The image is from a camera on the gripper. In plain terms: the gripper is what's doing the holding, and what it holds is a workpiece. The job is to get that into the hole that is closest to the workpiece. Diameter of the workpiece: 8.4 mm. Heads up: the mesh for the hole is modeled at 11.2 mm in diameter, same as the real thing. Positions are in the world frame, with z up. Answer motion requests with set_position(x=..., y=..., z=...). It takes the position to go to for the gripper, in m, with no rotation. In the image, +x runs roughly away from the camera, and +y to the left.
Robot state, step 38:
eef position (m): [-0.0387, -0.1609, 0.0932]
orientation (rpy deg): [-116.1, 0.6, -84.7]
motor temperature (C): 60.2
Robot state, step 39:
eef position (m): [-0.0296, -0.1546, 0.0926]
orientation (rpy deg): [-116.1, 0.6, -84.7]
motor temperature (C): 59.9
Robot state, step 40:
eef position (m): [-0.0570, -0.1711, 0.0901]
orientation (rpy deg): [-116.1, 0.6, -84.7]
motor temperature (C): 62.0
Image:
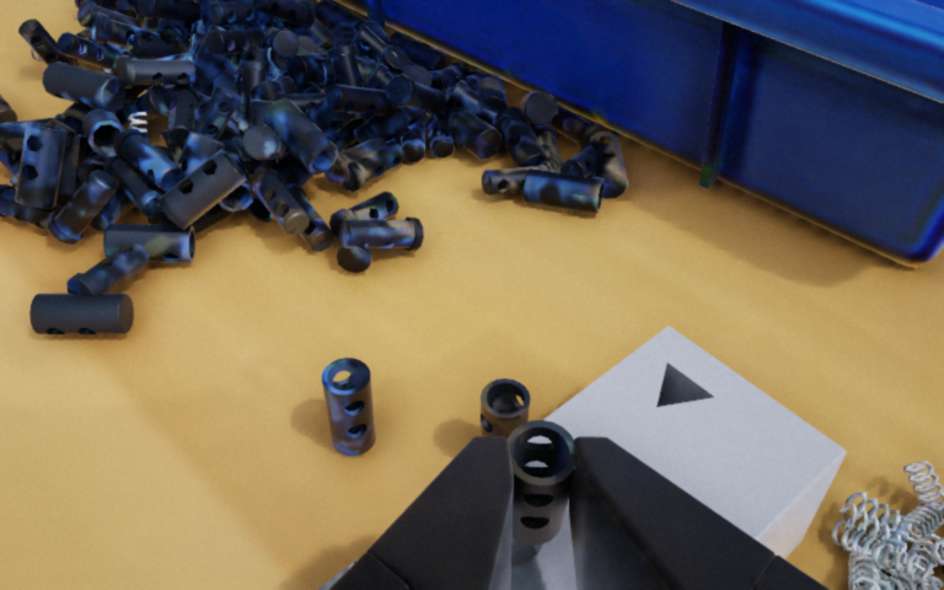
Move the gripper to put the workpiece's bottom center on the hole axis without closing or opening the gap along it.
set_position(x=-0.0550, y=-0.1677, z=0.0901)

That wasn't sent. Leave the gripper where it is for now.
set_position(x=-0.0570, y=-0.1711, z=0.0901)

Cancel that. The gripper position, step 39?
[-0.0296, -0.1546, 0.0926]
